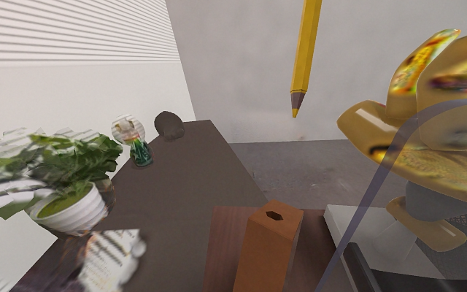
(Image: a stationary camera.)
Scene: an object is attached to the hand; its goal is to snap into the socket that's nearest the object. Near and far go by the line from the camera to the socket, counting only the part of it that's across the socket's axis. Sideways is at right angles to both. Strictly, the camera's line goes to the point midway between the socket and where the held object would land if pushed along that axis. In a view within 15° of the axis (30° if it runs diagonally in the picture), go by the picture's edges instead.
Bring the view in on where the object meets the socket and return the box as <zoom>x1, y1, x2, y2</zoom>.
<zoom>180, 32, 440, 292</zoom>
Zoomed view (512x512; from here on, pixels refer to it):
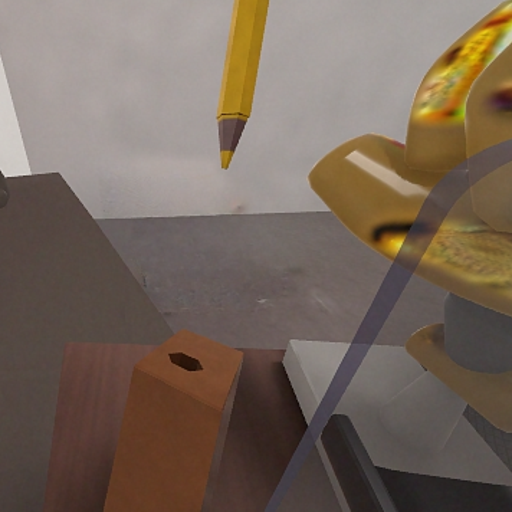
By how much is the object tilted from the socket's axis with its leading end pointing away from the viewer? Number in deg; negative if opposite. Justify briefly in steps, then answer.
If it were straight, the object would be seen about 104° from end-on
It's seen about 98° from end-on
Its tail end leans 104 - 98 = 6° toward the viewer, so its leading end points away from the viewer
Answer: 6
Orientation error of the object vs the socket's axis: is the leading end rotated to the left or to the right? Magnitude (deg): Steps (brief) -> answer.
Leading end at (224, 168)
30 mm back along its center line: (245, 37)
If it were straight, that would be at (251, 45)
The difference has a component of 7.4 px to the left
At about 4.67 px/mm, that's 7.4 / 4.67 = 1.6 mm
Its tail end leans asin(1.6 / 30) = 3° that way, so its leading end points to the right
Answer: 3 degrees right
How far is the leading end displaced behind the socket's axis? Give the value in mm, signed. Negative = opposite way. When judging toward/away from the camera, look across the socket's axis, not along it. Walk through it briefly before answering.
Leading end at (224, 168), socket at (185, 361)
Gap along the axis ≈ 49.4 mm
Pushed straight in, it lands at (181, 366)
Its miss has a component of 5.7 px toward the viewer
Scale that way ≈ 1.7 px/mm
Offset = 5.7 / 1.7 = 3.4 mm
Answer: -3.4
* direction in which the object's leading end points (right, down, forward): [-0.12, 0.99, 0.10]
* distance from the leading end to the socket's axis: 3.4 mm
